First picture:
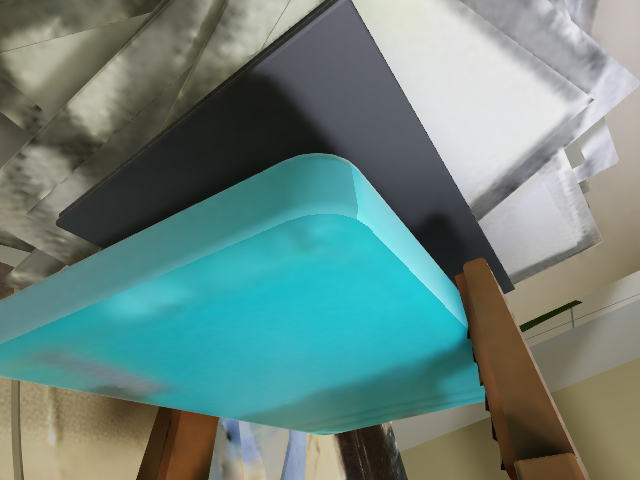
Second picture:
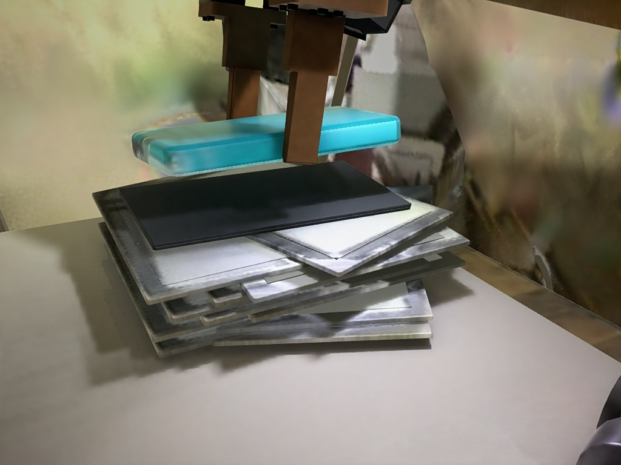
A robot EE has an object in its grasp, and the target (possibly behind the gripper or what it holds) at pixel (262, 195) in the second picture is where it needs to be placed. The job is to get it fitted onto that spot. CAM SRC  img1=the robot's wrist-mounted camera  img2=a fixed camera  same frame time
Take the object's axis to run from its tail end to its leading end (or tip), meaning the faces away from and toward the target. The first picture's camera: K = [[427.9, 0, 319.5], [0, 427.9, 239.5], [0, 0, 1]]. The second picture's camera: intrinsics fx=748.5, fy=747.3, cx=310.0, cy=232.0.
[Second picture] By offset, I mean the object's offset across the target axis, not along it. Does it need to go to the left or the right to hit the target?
left

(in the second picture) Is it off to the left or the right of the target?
right

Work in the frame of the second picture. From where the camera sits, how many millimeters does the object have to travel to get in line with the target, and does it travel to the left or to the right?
3 mm, to the left

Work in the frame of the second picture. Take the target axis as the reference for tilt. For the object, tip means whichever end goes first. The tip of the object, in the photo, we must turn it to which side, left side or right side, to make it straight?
left

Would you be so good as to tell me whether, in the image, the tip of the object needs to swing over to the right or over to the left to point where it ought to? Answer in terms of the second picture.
It needs to swing 5° over to the left.

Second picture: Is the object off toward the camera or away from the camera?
away from the camera

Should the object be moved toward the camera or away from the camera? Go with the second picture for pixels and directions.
toward the camera

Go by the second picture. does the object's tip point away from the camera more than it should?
no

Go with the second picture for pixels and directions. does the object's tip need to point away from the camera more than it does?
yes
